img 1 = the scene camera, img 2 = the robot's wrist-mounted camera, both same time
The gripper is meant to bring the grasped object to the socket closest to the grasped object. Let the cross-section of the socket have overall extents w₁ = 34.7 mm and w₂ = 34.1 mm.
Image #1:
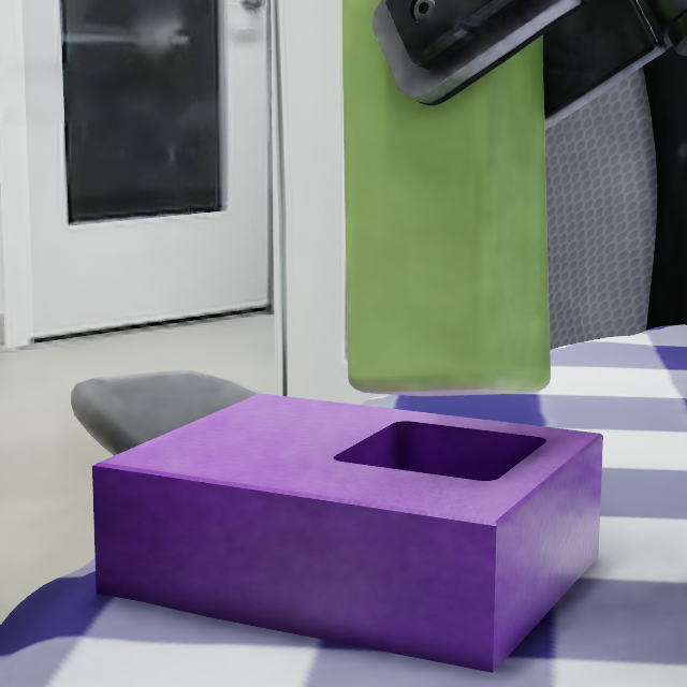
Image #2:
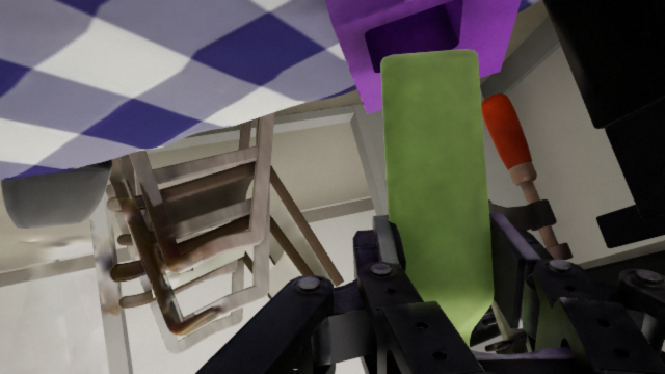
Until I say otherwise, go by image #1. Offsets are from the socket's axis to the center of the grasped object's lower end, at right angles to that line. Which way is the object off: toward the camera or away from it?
Toward the camera, 1.1 mm.

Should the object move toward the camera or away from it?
away

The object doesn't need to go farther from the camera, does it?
Yes, it does.

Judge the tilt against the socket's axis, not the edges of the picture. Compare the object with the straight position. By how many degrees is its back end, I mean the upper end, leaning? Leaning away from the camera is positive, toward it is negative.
+15°

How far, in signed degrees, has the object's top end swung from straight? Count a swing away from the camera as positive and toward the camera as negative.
+15°

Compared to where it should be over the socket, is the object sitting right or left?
right

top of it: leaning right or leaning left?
left
